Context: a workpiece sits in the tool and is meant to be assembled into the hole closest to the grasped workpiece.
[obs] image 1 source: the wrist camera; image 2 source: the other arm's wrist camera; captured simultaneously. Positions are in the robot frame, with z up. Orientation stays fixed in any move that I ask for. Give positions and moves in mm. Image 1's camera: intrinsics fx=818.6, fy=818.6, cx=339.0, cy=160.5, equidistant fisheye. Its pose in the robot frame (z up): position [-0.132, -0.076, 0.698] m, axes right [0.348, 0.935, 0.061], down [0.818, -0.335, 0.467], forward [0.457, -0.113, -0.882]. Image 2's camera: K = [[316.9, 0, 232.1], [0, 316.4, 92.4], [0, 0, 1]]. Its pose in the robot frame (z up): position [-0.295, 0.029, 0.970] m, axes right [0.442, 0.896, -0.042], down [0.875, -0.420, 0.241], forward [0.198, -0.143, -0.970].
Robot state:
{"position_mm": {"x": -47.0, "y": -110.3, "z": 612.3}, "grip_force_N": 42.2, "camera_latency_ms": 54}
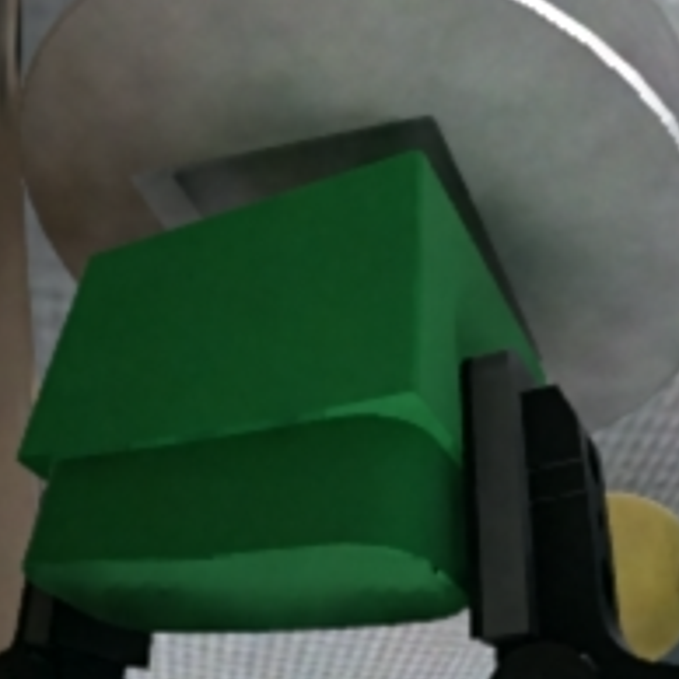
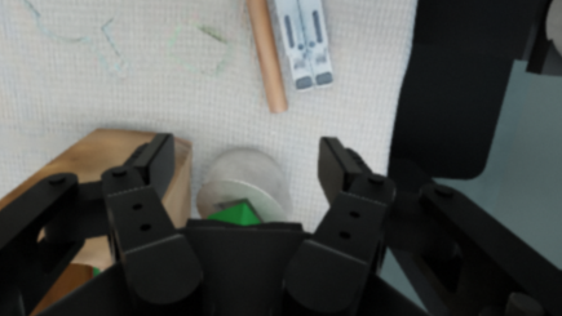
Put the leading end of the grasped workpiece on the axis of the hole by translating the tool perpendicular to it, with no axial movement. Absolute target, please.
{"x": -44.9, "y": -112.9, "z": 610.9}

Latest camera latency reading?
54 ms
